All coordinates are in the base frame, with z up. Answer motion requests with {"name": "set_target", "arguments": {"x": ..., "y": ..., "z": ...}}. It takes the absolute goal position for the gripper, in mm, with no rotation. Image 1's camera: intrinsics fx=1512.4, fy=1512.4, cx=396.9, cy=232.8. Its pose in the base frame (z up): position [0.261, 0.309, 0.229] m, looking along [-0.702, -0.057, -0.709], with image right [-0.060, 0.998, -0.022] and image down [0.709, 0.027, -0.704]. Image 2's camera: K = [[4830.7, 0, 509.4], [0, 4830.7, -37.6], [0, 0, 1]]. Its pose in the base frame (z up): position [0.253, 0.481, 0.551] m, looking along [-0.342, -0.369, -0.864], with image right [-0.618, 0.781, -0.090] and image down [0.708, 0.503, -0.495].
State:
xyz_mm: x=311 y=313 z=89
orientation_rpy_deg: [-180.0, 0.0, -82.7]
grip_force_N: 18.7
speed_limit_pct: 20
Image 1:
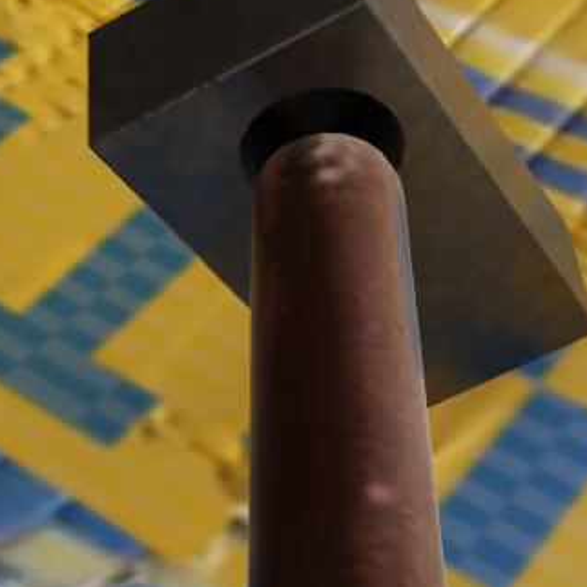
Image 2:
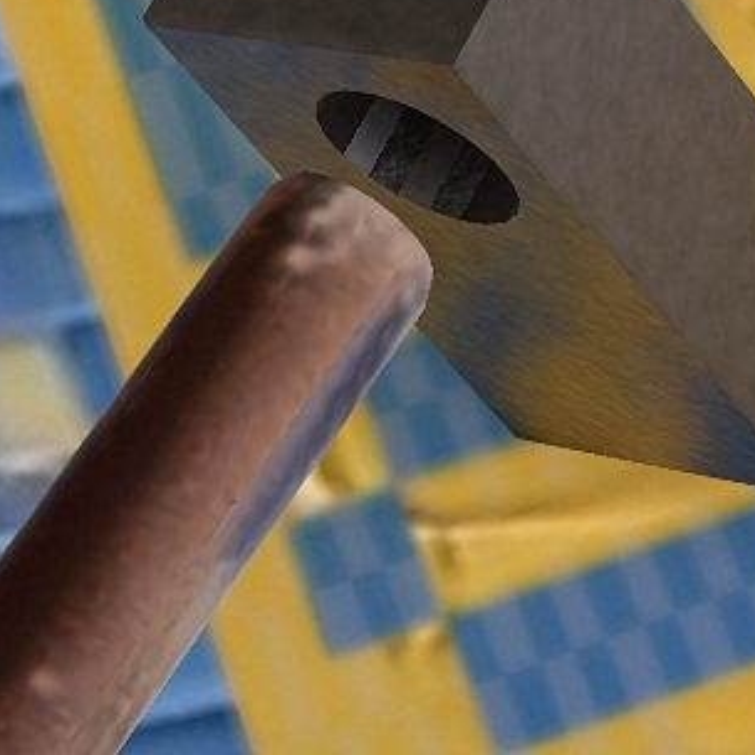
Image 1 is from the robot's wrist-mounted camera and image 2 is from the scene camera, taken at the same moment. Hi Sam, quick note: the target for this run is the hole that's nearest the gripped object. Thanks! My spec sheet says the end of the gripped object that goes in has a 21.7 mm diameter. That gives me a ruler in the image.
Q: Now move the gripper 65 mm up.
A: {"name": "set_target", "arguments": {"x": 311, "y": 313, "z": 154}}
